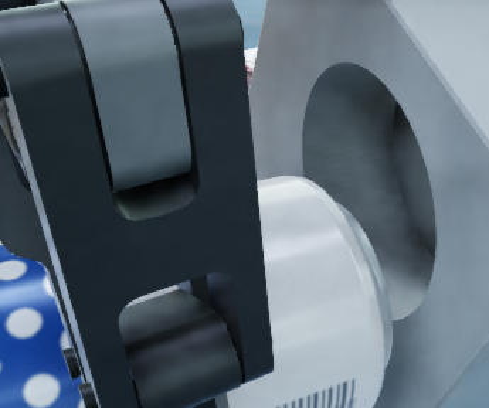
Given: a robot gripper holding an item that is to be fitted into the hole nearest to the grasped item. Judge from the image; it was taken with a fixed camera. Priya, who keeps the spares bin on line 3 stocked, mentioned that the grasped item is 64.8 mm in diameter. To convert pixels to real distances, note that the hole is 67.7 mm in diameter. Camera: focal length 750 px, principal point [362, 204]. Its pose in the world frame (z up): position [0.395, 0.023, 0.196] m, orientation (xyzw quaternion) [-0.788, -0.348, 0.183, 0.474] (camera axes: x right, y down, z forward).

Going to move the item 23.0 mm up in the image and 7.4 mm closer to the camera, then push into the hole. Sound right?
Yes. It's already straight, so go ahead.
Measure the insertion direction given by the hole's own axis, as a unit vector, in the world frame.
[0.23, 0.97, 0.00]
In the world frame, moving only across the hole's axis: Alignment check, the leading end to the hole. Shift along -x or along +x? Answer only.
-x
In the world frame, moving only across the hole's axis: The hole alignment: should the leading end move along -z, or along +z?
+z
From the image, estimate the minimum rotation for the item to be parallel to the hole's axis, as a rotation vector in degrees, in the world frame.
[0, 0, 0]
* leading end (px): [343, 289]
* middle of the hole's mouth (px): [360, 193]
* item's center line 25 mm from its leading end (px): [254, 315]
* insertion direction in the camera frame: [0.86, -0.21, 0.46]
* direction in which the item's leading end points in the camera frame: [0.86, -0.21, 0.46]
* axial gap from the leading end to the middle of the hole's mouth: 8.4 mm
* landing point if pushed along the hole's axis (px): [370, 281]
